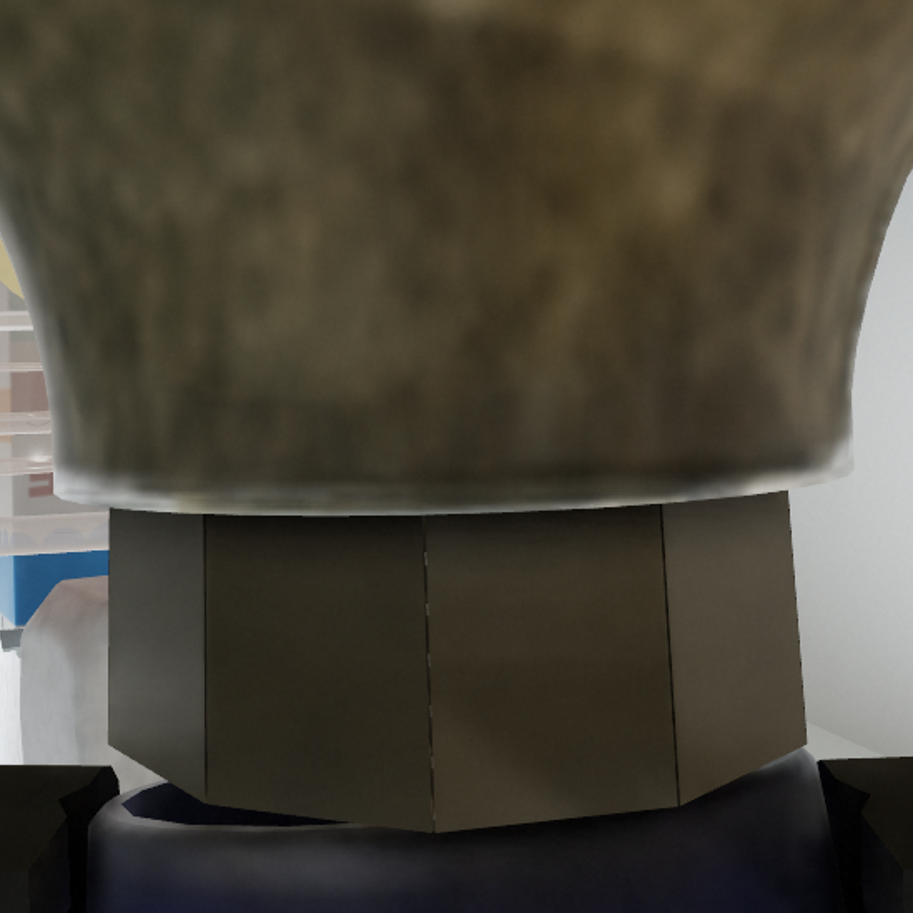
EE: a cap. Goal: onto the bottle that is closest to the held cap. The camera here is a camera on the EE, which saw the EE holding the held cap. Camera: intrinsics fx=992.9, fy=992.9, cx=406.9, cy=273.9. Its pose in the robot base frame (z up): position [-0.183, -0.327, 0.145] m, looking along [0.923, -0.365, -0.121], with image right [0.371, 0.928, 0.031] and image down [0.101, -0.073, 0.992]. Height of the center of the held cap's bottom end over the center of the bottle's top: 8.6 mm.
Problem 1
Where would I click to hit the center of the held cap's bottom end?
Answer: x=449, y=764

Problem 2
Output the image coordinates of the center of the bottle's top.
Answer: x=456, y=685

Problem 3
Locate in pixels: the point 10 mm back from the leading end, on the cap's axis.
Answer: x=462, y=904

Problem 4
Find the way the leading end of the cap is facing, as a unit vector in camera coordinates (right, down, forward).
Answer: [-0.08, -0.93, 0.35]

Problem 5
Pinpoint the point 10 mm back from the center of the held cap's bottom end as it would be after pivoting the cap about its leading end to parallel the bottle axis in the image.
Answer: x=454, y=893

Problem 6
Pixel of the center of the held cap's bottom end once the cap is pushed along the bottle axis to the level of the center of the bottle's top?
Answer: x=446, y=657

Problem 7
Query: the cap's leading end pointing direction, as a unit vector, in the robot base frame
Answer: [0.20, -0.14, -0.97]

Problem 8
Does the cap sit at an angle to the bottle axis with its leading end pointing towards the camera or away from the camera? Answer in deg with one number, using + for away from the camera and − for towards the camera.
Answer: +13.4

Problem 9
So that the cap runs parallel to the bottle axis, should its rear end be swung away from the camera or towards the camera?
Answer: Away

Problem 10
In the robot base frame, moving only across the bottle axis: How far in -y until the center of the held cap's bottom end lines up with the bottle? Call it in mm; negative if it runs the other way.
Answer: -3.4

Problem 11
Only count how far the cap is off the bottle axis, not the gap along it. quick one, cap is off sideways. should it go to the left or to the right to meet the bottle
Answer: to the right

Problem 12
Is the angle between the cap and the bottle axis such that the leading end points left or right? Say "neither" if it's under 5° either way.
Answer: neither

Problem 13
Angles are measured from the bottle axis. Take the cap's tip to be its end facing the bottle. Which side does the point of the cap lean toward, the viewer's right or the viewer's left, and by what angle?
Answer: The viewer's left, 3.6°

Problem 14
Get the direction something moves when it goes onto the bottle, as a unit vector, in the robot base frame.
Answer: [0.00, 0.00, -1.00]

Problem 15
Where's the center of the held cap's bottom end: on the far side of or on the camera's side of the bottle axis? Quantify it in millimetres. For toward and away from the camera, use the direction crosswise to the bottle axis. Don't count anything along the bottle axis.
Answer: Far side, 8.0 mm

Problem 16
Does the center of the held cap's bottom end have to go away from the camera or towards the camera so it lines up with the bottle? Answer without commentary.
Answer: Towards
